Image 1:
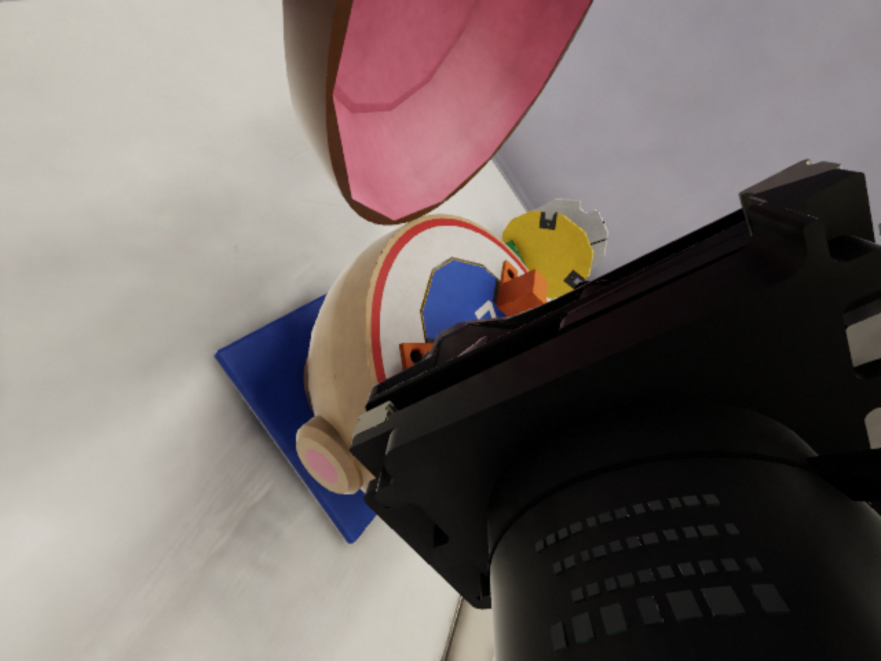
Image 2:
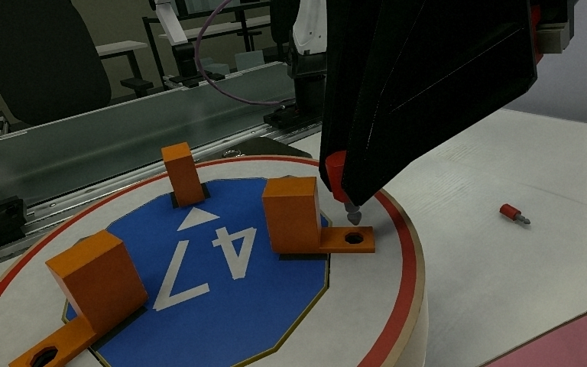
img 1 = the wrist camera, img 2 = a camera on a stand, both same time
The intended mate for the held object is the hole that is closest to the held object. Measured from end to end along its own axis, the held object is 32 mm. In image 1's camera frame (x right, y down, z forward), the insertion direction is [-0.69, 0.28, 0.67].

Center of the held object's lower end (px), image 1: (422,360)
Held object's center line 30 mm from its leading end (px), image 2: (342,161)
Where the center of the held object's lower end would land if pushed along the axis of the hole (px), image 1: (416,362)
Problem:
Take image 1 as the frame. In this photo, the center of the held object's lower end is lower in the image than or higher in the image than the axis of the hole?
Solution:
Lower
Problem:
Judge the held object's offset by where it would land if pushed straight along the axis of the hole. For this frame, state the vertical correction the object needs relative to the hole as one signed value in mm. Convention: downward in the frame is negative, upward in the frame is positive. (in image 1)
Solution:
+2.3 mm
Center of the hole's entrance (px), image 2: (354,236)
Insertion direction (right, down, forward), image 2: [0.12, 0.86, 0.49]
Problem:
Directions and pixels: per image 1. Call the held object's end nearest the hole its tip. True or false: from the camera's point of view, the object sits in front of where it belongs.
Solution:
True
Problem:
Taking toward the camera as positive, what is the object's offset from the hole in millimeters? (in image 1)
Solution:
1.6 mm
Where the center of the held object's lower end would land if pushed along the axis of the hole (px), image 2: (356,232)
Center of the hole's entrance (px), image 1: (417,356)
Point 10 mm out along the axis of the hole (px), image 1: (431,351)
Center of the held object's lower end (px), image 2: (356,224)
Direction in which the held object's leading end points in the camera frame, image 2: [0.26, 0.84, 0.47]
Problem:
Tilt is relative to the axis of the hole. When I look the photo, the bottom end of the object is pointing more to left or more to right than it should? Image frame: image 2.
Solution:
right
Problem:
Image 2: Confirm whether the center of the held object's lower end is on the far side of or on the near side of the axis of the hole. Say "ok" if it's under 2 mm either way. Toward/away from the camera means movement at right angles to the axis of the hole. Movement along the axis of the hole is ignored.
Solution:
Far side
